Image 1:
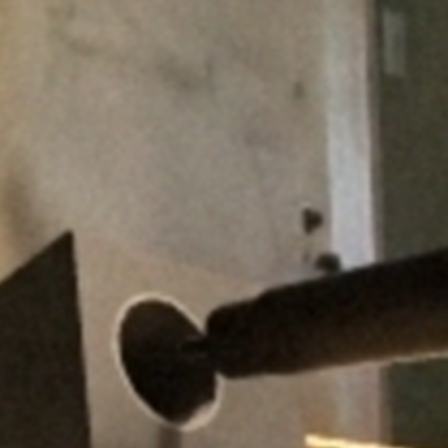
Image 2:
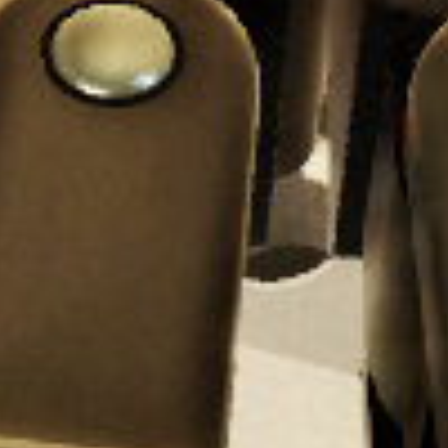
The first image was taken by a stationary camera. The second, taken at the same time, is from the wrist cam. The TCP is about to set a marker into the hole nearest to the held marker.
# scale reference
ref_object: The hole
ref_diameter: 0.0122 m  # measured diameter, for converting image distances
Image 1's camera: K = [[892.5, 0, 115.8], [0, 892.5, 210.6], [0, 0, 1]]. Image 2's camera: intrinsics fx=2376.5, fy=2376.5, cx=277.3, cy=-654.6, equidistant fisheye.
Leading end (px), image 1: (183,350)
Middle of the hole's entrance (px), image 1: (169,359)
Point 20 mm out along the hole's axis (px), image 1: (338,269)
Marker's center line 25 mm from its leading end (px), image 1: (413,307)
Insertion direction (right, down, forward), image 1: [-0.62, 0.46, 0.64]
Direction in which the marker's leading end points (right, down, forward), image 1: [-0.58, 0.24, 0.78]
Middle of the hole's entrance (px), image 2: (270,204)
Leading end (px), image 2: (263,198)
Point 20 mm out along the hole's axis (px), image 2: (245,79)
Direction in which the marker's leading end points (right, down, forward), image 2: [-0.06, 0.85, 0.53]
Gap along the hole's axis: 1.7 mm
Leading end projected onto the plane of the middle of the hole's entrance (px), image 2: (265,207)
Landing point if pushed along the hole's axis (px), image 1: (171,356)
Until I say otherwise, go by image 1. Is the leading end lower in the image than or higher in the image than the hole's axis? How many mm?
Higher, 0.2 mm
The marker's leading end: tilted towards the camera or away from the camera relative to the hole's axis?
Away
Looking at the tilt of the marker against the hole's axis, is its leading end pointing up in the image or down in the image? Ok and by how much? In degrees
Up, 11.2°
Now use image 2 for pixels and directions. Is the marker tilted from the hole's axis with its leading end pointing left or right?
Left
